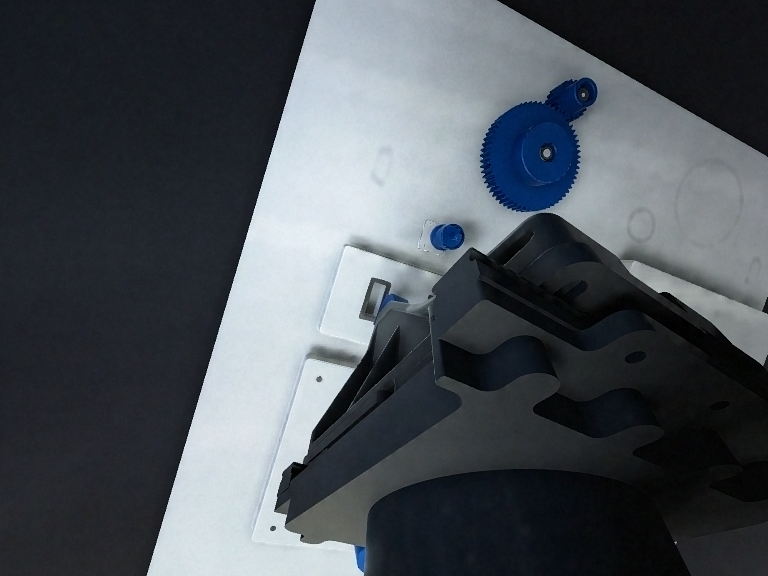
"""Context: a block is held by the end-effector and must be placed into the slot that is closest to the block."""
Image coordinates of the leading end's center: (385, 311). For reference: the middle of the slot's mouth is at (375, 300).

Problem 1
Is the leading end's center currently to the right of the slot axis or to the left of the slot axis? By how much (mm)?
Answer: 4 mm right
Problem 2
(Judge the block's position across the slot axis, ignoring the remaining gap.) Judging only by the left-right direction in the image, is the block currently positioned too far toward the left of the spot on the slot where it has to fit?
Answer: No
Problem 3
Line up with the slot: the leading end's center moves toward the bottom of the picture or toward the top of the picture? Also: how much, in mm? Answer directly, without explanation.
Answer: 5 mm up
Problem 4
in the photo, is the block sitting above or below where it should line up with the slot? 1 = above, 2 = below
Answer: 2
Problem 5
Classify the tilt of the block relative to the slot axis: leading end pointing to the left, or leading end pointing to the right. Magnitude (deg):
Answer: Hard to tell from this view: somewhere between 8 deg left and 21 deg right. I'd look again from closer, or from another side.
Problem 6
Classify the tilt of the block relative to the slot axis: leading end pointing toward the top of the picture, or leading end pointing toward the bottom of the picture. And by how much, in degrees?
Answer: Hard to tell from this view: somewhere between 11 deg up and 18 deg down. A closer look or another angle would help.
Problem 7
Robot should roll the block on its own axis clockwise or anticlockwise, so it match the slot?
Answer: anticlockwise
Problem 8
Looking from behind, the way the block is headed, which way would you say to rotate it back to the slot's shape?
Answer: Counterclockwise.
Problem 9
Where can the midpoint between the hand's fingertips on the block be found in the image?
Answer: (395, 311)
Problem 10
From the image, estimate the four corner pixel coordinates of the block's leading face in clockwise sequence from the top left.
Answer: (386, 293), (397, 298), (383, 328), (372, 324)
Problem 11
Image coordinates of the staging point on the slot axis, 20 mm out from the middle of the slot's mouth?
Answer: (383, 306)
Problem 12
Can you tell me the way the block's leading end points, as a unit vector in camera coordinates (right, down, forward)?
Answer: [-0.29, -0.14, 0.95]
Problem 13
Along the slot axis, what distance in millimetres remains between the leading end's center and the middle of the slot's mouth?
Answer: Can't tell exactly when looking along the axis: roughly 0 to 11 mm. A look from the side would help.
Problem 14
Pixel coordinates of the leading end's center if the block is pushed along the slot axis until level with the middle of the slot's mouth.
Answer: (383, 309)
